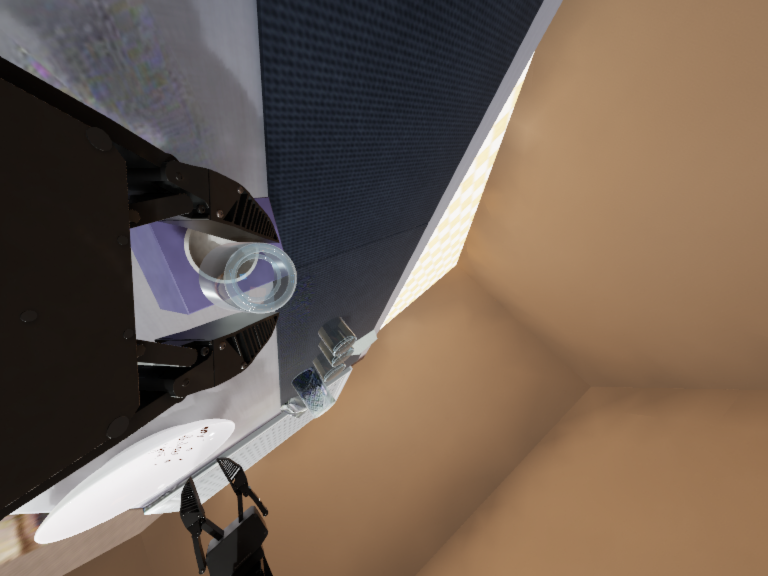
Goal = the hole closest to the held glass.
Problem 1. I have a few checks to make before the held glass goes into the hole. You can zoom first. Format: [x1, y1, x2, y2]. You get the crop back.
[130, 110, 350, 330]
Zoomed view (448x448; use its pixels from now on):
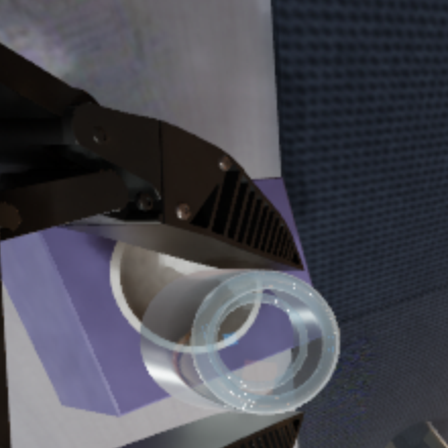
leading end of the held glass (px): (224, 339)
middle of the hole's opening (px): (195, 281)
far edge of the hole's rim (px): (256, 283)
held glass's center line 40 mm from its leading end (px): (271, 343)
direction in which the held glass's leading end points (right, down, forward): [-0.74, -0.05, 0.67]
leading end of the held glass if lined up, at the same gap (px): (238, 278)
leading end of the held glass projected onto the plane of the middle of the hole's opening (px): (181, 338)

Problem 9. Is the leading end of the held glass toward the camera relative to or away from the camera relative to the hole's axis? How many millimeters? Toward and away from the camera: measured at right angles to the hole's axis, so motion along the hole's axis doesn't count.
toward, 6.8 mm

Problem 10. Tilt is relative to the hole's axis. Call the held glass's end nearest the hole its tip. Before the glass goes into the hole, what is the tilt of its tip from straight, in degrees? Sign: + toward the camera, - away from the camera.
-12°

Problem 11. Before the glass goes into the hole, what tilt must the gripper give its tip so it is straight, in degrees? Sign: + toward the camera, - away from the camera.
+12°
